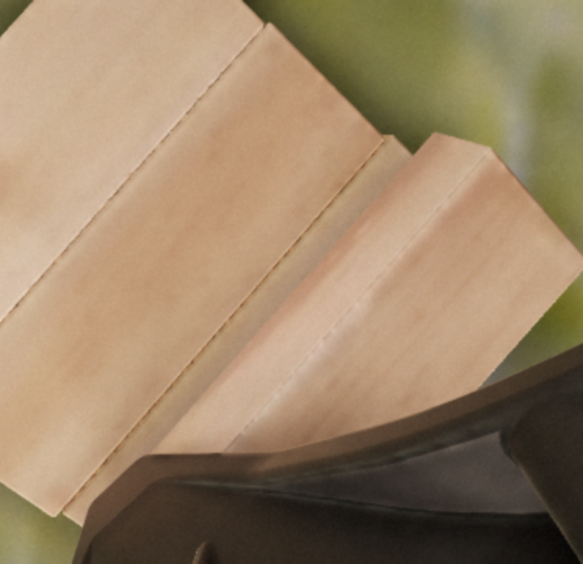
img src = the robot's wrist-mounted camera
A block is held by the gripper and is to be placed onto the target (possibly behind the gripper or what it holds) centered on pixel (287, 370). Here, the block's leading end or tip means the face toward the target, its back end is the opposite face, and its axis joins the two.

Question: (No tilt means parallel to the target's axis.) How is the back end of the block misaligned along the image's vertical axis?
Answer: Tilted down
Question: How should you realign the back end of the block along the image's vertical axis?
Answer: Tilt it up
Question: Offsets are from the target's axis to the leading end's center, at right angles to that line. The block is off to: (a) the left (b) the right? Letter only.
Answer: b
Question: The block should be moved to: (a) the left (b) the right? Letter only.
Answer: a
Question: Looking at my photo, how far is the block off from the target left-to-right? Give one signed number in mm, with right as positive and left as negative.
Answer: +3 mm
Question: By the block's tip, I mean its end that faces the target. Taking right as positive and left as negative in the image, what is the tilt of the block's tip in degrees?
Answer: -5°
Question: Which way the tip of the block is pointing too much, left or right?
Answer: It points too much to the left.
